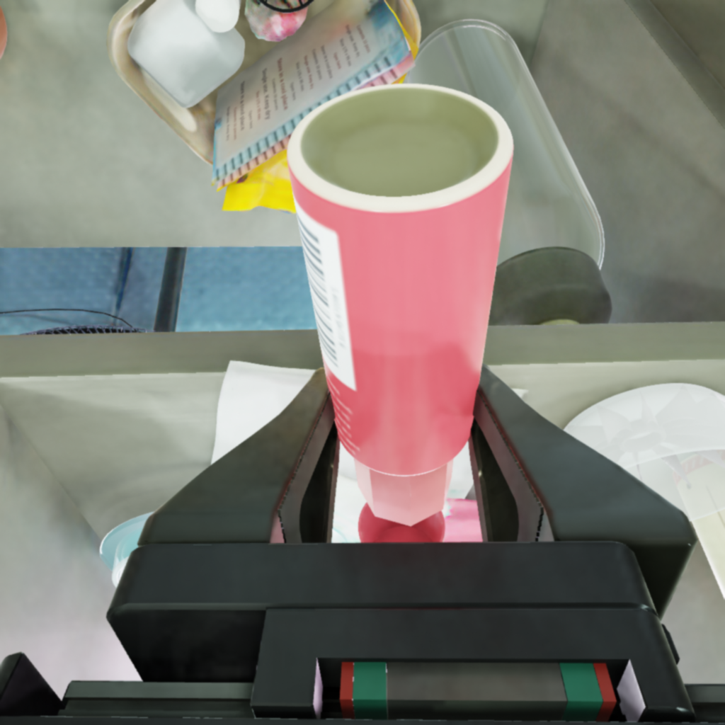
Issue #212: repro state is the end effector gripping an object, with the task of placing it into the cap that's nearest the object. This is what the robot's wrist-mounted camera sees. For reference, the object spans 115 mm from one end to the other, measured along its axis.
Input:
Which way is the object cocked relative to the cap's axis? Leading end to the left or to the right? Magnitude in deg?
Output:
0.7 deg left

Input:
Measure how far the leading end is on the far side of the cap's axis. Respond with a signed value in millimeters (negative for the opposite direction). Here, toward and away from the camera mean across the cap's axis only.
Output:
-11.3

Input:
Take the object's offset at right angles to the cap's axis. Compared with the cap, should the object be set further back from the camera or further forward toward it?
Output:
Further back
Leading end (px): (404,482)
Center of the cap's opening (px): (401,524)
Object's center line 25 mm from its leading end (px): (403,438)
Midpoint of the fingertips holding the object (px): (402,382)
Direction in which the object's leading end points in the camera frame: [0.06, 0.62, 0.78]
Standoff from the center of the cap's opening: 56.0 mm
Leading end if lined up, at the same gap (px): (396,450)
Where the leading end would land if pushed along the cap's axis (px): (408,552)
